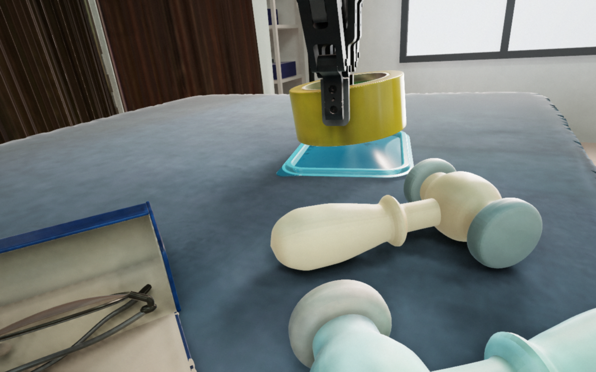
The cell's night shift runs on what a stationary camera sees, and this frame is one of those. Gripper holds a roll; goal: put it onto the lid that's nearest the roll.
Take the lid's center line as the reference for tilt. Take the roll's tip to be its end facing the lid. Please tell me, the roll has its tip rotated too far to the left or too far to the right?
Too far to the right.
